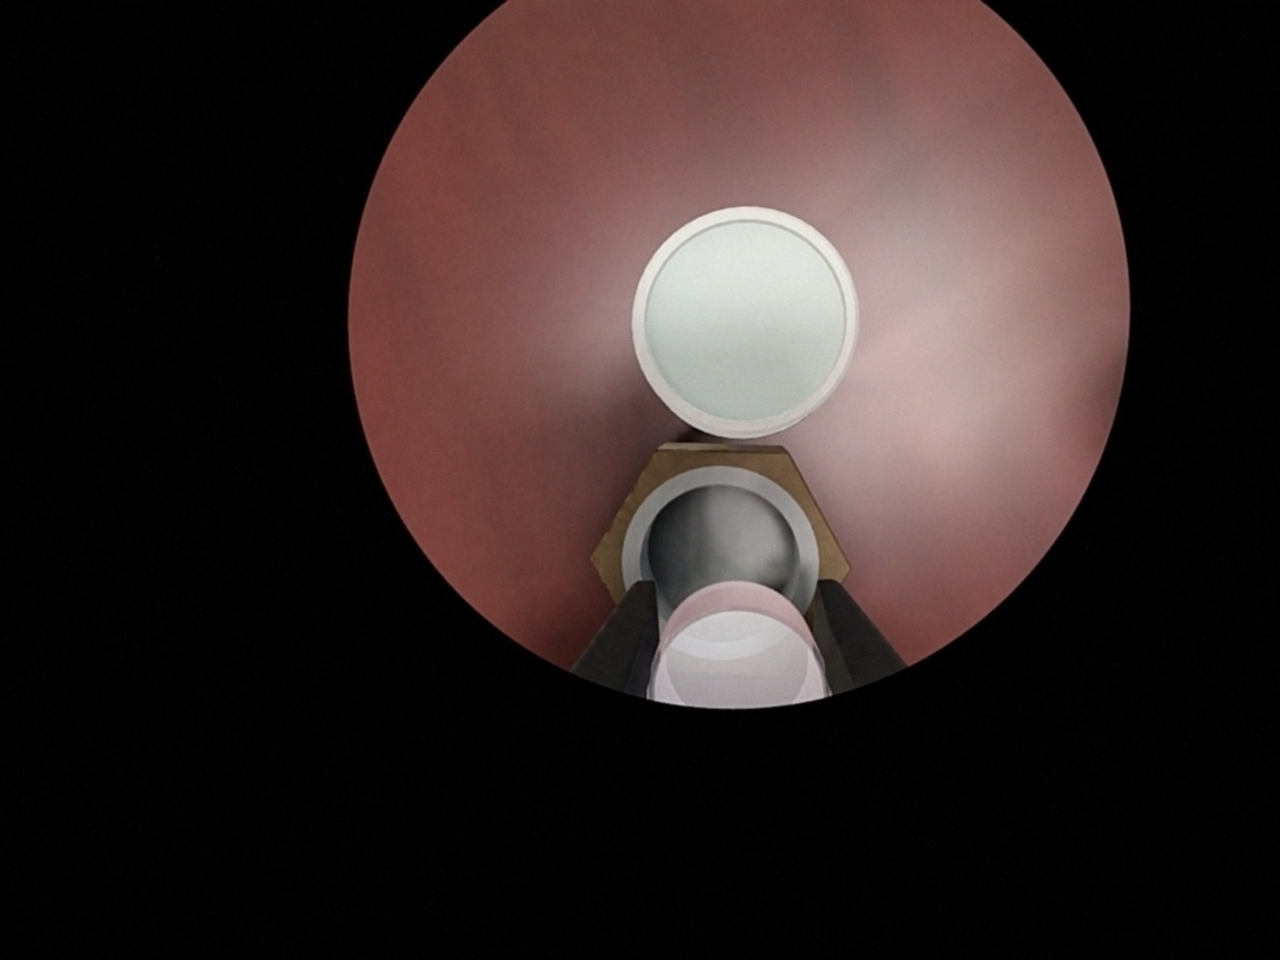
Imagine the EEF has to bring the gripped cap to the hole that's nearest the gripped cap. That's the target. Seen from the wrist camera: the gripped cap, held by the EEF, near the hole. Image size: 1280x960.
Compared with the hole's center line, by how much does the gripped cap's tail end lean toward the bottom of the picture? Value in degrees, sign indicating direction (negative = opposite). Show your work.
Leading end at (736, 657)
20 mm back along its center line: (738, 688)
If it were straight, that would be at (736, 696)
The difference has a component of 7.6 px toward the top of the picture
At about 6.92 px/mm, that's 7.6 / 6.92 = 1.1 mm
Its tail end leans asin(1.1 / 20) = 3° that way, so its leading end points toward the bottom of the picture
=> -3
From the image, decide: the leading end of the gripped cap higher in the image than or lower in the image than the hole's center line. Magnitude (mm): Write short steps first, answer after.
Leading end at (736, 657), hole at (719, 563)
Gap along the axis ≈ 9.4 mm
Pushed straight in, it lands at (736, 642)
Its miss has a component of 78.1 px toward the bottom of the picture
Scale that way ≈ 5.71 px/mm
Offset = 78.1 / 5.71 = 13.7 mm
=> lower, 13.7 mm
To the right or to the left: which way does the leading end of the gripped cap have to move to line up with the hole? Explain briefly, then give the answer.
Leading end at (736, 657), hole at (719, 563)
Gap along the axis ≈ 9.4 mm
Pushed straight in, it lands at (736, 642)
Its miss has a component of 17.8 px to the right
Scale that way ≈ 5.82 px/mm
Offset = 17.8 / 5.82 = 3.1 mm
=> left
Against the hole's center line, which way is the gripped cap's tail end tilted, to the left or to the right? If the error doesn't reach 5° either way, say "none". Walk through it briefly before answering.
Leading end at (736, 657)
20 mm back along its center line: (738, 688)
If it were straight, that would be at (736, 696)
The difference has a component of 1.3 px to the right
At about 7.13 px/mm, that's 1.3 / 7.13 = 0.2 mm
Its tail end leans asin(0.2 / 20) = 1° that way, so its leading end points to the left
=> none
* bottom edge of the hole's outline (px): (718, 642)
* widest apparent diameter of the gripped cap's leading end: 156 px
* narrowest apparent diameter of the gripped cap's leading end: 151 px
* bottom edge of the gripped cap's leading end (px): (735, 733)
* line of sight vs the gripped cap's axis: 13°
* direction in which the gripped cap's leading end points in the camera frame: [0.09, -0.03, 1.00]
